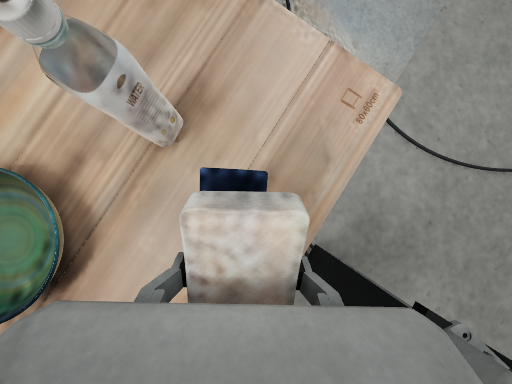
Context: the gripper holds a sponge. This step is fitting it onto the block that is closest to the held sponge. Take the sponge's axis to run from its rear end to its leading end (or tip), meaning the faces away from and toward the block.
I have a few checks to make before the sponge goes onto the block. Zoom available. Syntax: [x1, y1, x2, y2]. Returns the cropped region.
[70, 94, 360, 384]
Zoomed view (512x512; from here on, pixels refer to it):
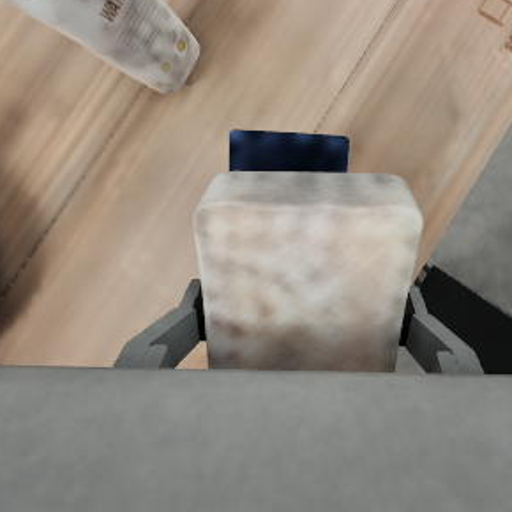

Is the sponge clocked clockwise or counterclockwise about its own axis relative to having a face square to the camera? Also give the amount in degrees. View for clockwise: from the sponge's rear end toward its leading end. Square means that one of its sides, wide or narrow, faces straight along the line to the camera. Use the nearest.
0°

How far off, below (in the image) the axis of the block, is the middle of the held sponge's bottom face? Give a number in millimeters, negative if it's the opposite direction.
+10.4

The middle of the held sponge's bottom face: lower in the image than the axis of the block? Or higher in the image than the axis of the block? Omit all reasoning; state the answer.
lower

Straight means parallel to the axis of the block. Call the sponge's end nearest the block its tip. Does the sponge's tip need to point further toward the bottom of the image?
Yes

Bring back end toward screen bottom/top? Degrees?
Toward screen top, 26°
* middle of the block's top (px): (286, 254)
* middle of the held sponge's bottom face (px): (304, 291)
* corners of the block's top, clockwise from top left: (228, 129), (349, 133), (343, 378), (220, 378)
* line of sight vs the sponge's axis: 43°
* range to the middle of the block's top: 19.4 cm
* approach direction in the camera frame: [-0.06, 0.02, 1.00]
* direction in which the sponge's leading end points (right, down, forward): [-0.04, -0.43, 0.90]

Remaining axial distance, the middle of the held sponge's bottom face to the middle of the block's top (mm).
Unclear from nearly end-on: roughly 17 to 37 mm. A side view would settle it.
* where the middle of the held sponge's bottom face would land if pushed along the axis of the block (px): (305, 274)
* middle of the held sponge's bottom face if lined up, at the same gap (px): (282, 268)
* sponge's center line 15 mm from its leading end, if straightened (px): (304, 303)
